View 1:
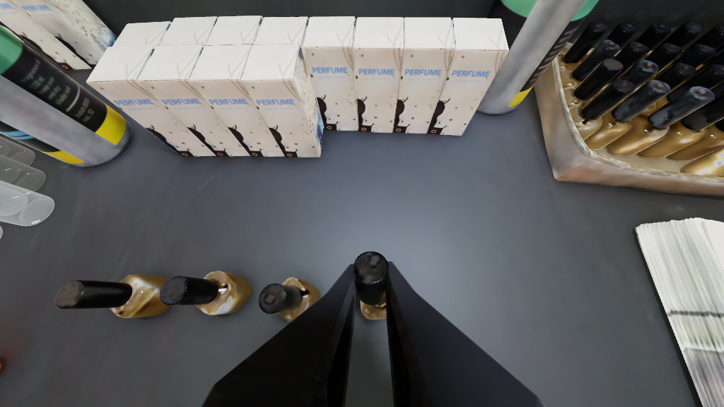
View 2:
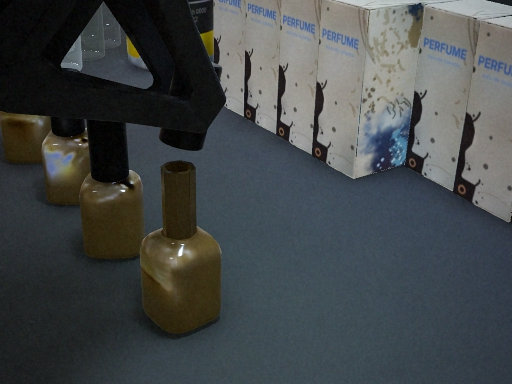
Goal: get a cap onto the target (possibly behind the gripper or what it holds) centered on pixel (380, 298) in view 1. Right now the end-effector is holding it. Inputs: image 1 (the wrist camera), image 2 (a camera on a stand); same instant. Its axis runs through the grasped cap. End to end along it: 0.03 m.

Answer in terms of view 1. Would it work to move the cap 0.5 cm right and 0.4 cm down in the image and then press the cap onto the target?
Not yet. Swing the cap's back end 17 degrees down in the image, pivoting on its leading end. Then make that move, and slide it straight on.
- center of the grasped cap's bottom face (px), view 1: (371, 290)
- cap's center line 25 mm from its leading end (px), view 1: (371, 270)
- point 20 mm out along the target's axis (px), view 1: (382, 297)
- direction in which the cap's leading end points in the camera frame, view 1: [0.03, 0.64, 0.76]
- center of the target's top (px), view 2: (178, 167)
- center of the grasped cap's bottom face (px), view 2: (180, 144)
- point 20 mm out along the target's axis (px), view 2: (176, 111)
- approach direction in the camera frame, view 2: [-0.02, 0.90, 0.44]
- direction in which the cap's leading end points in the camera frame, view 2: [-0.26, 0.93, 0.27]
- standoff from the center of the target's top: 0.6 cm
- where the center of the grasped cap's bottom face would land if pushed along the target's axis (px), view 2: (180, 159)
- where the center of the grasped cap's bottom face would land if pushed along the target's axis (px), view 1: (371, 290)

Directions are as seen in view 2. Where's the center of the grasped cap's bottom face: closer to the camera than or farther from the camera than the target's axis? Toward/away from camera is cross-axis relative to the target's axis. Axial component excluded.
farther

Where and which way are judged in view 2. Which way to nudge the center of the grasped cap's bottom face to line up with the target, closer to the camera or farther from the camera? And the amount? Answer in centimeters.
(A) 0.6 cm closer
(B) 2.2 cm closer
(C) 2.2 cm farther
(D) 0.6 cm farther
A
